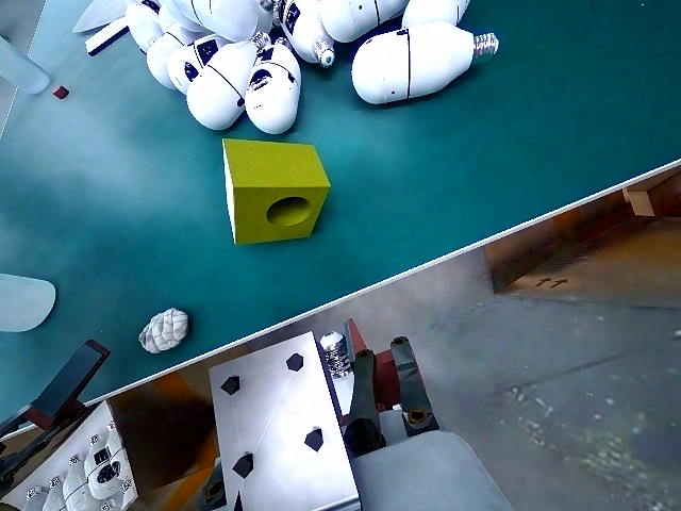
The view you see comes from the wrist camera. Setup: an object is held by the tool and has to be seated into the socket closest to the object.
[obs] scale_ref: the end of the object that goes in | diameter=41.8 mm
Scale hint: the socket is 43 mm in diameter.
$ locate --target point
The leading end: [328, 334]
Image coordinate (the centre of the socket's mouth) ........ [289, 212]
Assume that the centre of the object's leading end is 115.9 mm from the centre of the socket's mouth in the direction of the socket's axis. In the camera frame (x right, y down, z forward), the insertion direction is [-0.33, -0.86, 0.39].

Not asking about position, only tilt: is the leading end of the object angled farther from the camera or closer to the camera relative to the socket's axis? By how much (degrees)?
Closer, 22°
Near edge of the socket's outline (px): [285, 198]
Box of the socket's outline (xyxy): [266, 196, 312, 226]
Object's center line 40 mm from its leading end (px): [346, 385]
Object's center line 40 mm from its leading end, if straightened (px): [347, 392]
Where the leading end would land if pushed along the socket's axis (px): [289, 211]
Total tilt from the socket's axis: 22°
